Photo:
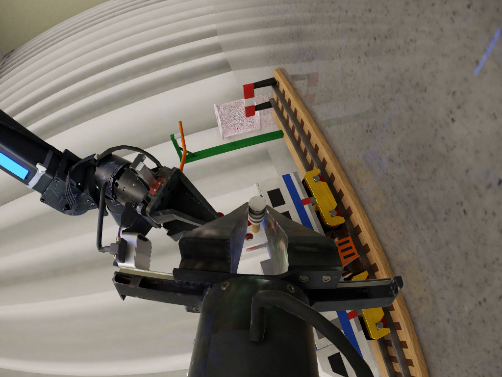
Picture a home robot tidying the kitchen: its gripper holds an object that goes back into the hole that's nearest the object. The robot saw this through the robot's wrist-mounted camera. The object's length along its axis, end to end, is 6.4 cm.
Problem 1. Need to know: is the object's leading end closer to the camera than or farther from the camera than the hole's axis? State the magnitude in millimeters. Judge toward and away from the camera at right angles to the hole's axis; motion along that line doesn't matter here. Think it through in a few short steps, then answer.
Leading end at x=255, y=231, hole at x=249, y=235
Gap along the axis ≈ 10.0 mm
Pushed straight in, it lands at x=255, y=235
Its miss has a component of 0.7 px farther from the camera
Scale that way ≈ 0.9 px/mm
Offset = 0.7 / 0.9 = 0.8 mm
Answer: 0.8 mm farther
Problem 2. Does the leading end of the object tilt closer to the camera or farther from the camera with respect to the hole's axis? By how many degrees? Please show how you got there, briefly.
If it were straight, the object would be seen about 20° from end-on
It's seen about 21° from end-on
Its back end leans 21 - 20 = 1° farther from the camera, so its leading end points closer to the camera
Answer: 1° closer
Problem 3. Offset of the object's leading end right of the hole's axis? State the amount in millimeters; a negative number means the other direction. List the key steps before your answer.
Leading end at x=255, y=231, hole at x=249, y=235
Gap along the axis ≈ 10.0 mm
Pushed straight in, it lands at x=255, y=235
Its miss has a component of 6.4 px right
Scale that way ≈ 0.95 px/mm
Offset = 6.4 / 0.95 = 6.7 mm
Answer: 6.7
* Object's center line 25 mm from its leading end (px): x=256, y=222
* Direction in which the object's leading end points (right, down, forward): [-0.01, 0.51, 0.86]
